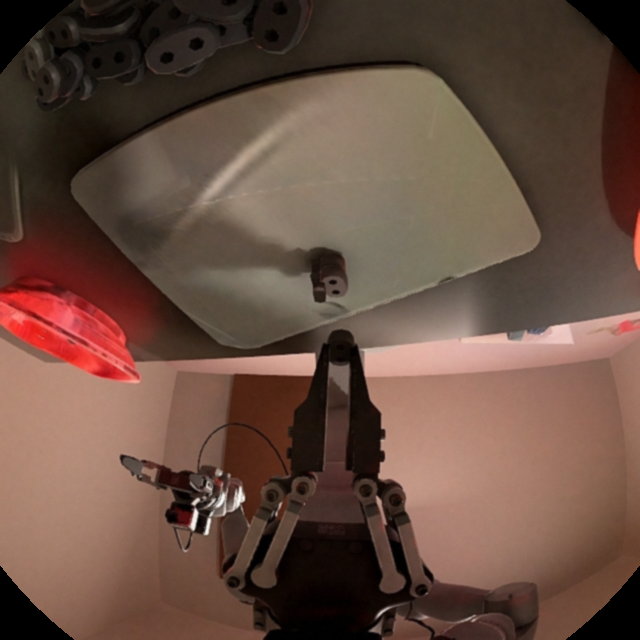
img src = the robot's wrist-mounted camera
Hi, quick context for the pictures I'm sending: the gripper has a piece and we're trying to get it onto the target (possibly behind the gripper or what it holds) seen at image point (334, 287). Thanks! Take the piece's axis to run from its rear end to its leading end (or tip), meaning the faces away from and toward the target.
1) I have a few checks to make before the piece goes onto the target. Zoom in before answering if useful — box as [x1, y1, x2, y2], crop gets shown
[270, 250, 390, 370]
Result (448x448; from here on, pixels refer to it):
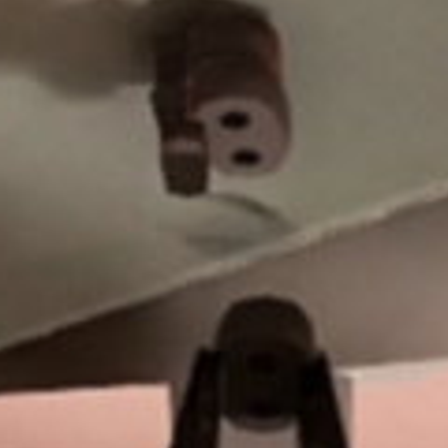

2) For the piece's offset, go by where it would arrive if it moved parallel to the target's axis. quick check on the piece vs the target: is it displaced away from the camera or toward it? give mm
away from the camera, 12.1 mm

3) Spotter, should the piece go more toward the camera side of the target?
Yes

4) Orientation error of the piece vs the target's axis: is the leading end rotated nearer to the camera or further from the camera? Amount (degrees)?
further, 19.7°

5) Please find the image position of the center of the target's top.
x=240, y=139

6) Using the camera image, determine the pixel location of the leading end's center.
x=264, y=346

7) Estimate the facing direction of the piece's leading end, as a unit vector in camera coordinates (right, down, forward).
[0.07, -0.67, 0.74]

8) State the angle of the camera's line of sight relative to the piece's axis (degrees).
46.7°

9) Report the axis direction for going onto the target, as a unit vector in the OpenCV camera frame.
[0.04, -0.88, 0.47]

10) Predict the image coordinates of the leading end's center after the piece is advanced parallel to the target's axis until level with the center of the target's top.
x=264, y=187
